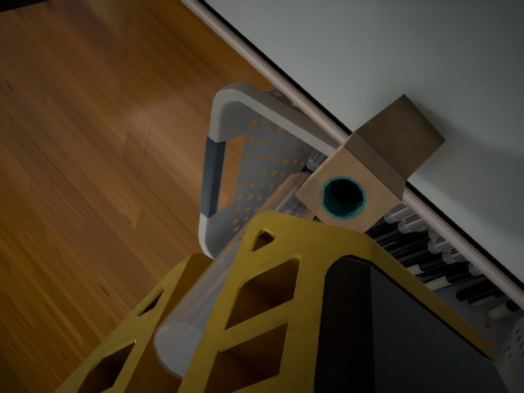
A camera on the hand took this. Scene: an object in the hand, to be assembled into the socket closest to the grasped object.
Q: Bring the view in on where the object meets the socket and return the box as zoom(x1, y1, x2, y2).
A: zoom(250, 70, 410, 230)
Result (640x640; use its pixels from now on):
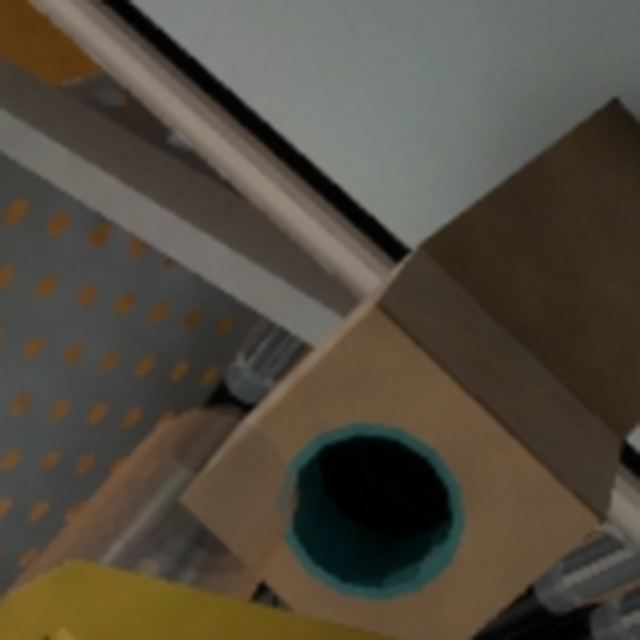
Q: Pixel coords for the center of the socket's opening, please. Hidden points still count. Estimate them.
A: (369, 512)
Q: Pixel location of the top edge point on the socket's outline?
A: (374, 434)
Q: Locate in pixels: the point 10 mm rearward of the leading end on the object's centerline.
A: (183, 530)
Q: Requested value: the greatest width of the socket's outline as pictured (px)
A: 166
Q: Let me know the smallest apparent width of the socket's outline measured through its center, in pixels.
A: 149
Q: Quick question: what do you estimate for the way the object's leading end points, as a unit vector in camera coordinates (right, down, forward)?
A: [0.32, -0.33, 0.89]
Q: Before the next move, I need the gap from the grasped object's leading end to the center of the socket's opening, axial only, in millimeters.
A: 18.0
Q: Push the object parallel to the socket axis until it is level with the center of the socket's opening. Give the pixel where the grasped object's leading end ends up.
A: (277, 406)
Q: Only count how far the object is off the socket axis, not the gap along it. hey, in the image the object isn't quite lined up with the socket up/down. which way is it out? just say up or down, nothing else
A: up
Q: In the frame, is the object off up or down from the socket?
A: up
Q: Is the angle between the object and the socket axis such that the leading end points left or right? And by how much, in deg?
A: 0 degrees
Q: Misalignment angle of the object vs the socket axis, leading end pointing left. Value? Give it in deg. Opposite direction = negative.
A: 0
